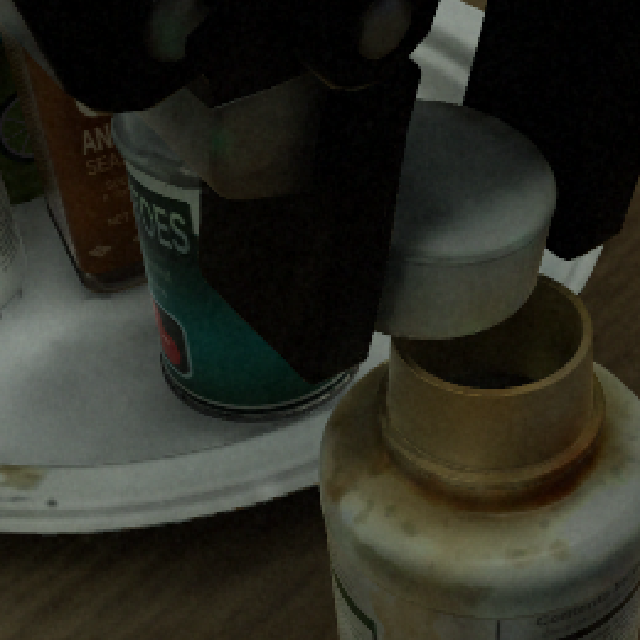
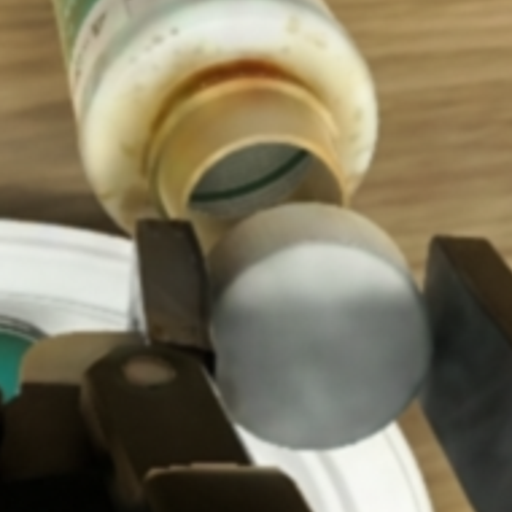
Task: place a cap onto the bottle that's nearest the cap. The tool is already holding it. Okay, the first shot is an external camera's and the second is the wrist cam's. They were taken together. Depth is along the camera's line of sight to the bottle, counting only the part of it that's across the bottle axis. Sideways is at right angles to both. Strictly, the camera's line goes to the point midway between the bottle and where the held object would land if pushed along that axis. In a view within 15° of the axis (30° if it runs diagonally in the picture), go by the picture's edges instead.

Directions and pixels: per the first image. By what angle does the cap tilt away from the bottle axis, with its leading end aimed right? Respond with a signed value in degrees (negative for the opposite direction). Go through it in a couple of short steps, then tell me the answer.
Leading end at [411, 253]
10 mm back along its center line: [426, 182]
If it were straight, that would be at [409, 177]
The difference has a component of 16.2 px right
At about 9.6 px/mm, that's 16.2 / 9.6 = 1.7 mm
Its rear end leans asin(1.7 / 10) = 10° that way, so its leading end points left
So: -10
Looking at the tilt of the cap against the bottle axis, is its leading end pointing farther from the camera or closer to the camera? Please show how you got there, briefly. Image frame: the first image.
Leading end at [411, 253]
10 mm back along its center line: [426, 182]
If it were straight, that would be at [409, 177]
The difference has a component of 3.7 px closer to the camera
At about 5.53 px/mm, that's 3.7 / 5.53 = 0.7 mm
Its rear end leans asin(0.7 / 10) = 4° that way, so its leading end points farther from the camera
So: Farther
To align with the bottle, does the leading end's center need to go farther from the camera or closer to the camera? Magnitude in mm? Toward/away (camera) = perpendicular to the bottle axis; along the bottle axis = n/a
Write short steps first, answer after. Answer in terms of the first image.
The first image: leading end at [411, 253], bottle at [490, 326]
The second image: leading end at [301, 306], bottle at [264, 213]
Let g be the gap along the axis, d the offset away from the first image's camera, and s the offset to the right in the first image
s ≈ -8.7 mm
In the first image it looks 7.9 mm out along the axis: 0.75 g + 0.66 d + 0.03 s = 7.9
In the second image it looks -0.2 mm across the axis (right is positive): -0.93 d - 0.37 s = -0.2
Solving: g = 7.6 mm, d = 3.7 mm
So: 3.7 mm closer
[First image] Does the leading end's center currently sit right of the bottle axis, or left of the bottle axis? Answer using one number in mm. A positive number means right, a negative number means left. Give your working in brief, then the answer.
Leading end at [411, 253], bottle at [490, 326]
Gap along the axis ≈ 7.5 mm
Pushed straight on, it lands at [413, 305]
Its miss has a component of 77.6 px left
Scale that way ≈ 8.92 px/mm
Offset = 77.6 / 8.92 = 8.7 mm
So: -8.7
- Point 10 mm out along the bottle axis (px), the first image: [492, 255]
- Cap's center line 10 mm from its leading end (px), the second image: [316, 345]
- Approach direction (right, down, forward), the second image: [-0.11, -0.36, 0.93]
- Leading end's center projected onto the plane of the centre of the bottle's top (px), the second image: [286, 272]
